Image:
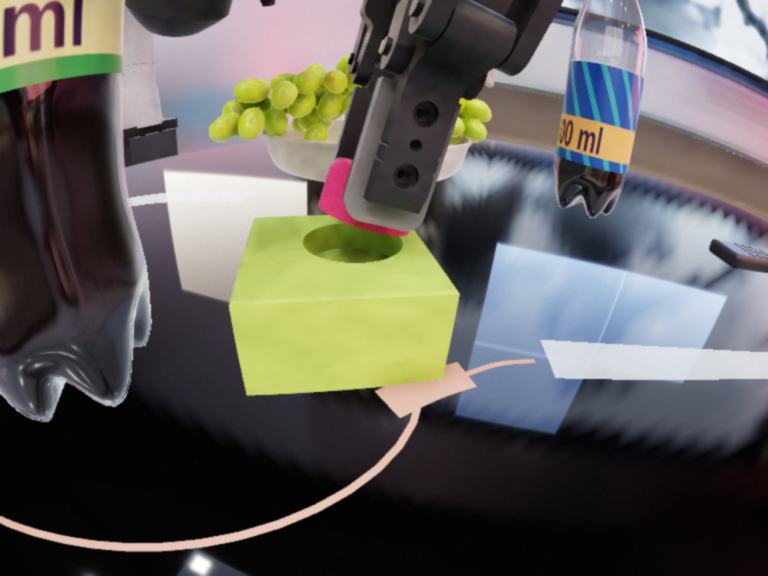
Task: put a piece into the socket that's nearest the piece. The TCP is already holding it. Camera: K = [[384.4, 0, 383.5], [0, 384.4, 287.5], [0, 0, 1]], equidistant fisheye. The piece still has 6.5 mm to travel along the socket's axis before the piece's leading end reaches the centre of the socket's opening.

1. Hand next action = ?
Tilt the piece's top 15° left and 7° towards the camera, pivoting on its lower end. Shift the piece 3.2 mm left and 3.8 mm towards the camera. Then slide it straight in.
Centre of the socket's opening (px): (352, 240)
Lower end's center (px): (363, 217)
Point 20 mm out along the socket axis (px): (355, 179)
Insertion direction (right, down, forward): [-0.06, 0.87, 0.50]
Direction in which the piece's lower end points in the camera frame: [-0.32, 0.88, 0.35]
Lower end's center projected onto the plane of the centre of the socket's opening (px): (363, 236)
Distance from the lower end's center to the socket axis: 5.0 mm
